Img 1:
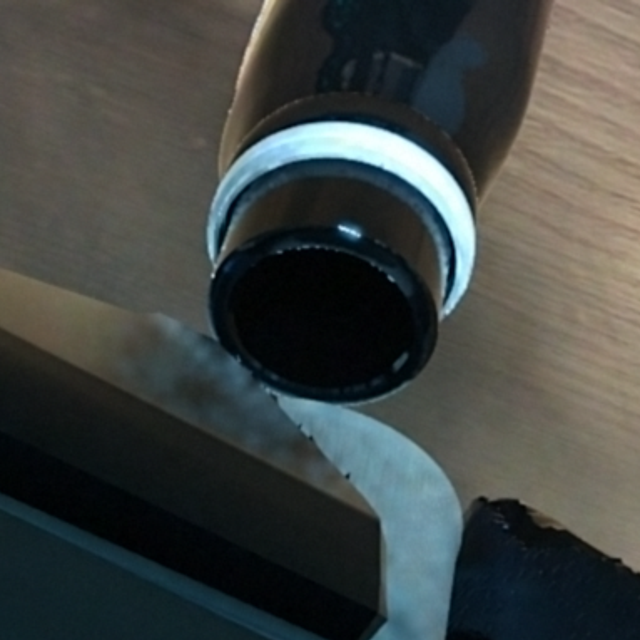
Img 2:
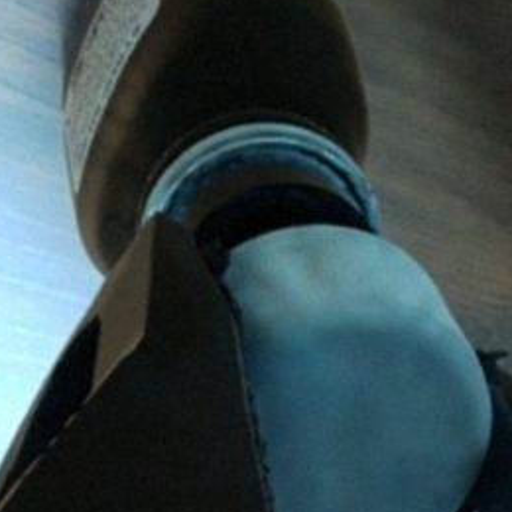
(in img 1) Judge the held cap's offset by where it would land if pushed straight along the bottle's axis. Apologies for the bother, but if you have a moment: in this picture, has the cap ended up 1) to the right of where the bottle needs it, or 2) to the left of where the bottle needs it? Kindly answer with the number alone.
1
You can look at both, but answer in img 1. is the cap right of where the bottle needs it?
yes
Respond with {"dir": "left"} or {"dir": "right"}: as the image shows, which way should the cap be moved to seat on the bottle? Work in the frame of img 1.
{"dir": "left"}
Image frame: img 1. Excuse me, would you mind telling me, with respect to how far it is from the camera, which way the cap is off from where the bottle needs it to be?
Too far from the camera
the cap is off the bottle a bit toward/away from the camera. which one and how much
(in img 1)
away, 1.9 mm
